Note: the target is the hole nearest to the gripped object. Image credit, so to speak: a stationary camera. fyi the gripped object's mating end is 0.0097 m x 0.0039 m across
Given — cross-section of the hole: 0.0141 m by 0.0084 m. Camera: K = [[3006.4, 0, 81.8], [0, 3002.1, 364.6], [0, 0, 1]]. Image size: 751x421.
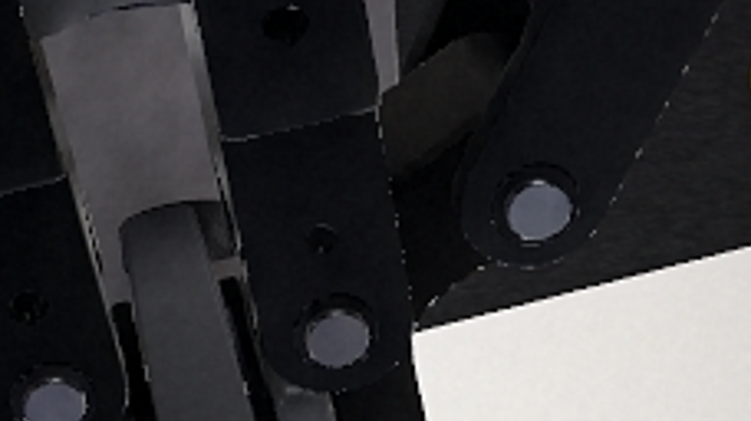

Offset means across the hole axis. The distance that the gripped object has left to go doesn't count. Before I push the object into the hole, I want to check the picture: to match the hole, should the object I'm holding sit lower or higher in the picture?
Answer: lower

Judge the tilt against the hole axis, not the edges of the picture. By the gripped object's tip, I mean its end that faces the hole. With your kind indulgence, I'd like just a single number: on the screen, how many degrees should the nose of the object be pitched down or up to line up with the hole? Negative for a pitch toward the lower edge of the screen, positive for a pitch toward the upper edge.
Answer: -8°

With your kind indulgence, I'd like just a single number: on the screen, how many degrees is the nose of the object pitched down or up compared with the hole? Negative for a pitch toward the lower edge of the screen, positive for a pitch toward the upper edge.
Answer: +8°

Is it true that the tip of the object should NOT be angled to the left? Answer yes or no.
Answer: no

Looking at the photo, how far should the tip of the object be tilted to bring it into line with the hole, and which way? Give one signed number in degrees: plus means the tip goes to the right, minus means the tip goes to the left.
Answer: -7°

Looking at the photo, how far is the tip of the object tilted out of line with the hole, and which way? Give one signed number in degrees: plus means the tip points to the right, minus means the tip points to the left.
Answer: 7°

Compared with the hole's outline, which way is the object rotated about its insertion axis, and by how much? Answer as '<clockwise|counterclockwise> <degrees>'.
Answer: counterclockwise 9

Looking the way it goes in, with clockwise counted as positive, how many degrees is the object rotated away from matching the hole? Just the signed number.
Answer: -9

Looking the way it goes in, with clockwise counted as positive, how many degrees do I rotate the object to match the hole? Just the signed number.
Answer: +9

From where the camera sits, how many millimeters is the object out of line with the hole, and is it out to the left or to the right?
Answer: 3.2 mm, to the left

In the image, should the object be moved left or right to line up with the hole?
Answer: Right
